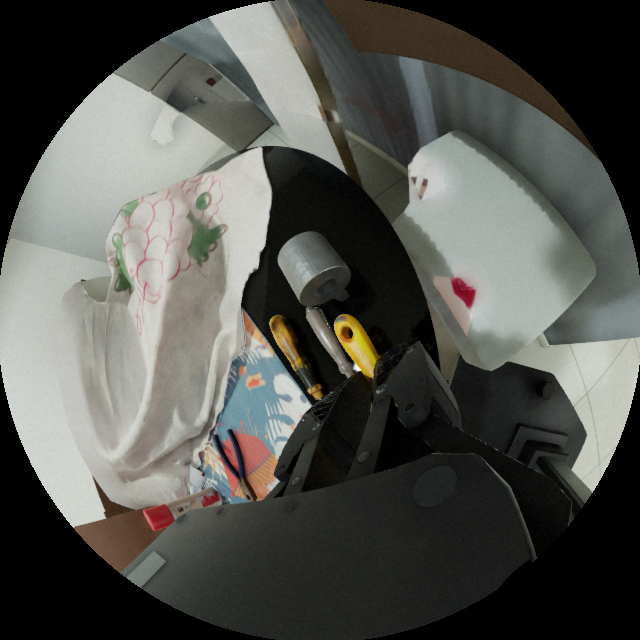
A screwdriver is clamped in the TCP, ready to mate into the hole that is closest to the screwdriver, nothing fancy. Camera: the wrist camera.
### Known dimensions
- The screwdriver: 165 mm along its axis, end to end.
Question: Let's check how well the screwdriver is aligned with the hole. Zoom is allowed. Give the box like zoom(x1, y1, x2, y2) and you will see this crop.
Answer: zoom(260, 260, 390, 390)
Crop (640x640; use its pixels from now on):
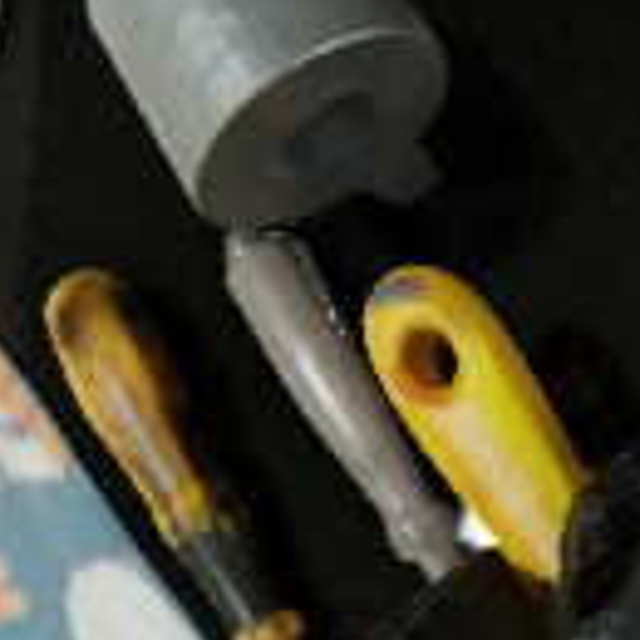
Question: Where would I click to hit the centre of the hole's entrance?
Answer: x=325, y=137
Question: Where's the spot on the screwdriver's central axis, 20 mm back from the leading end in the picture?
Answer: x=459, y=383
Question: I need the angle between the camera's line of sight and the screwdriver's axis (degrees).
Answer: 68
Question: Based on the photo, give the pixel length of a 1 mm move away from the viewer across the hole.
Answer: 2.9
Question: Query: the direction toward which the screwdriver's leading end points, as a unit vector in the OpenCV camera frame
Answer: [-0.47, -0.78, 0.41]
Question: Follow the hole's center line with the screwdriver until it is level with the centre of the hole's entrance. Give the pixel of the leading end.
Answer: x=309, y=149
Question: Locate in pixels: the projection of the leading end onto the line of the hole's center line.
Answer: x=407, y=263
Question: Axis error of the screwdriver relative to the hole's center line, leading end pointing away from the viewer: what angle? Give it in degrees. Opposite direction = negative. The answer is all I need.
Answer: 2
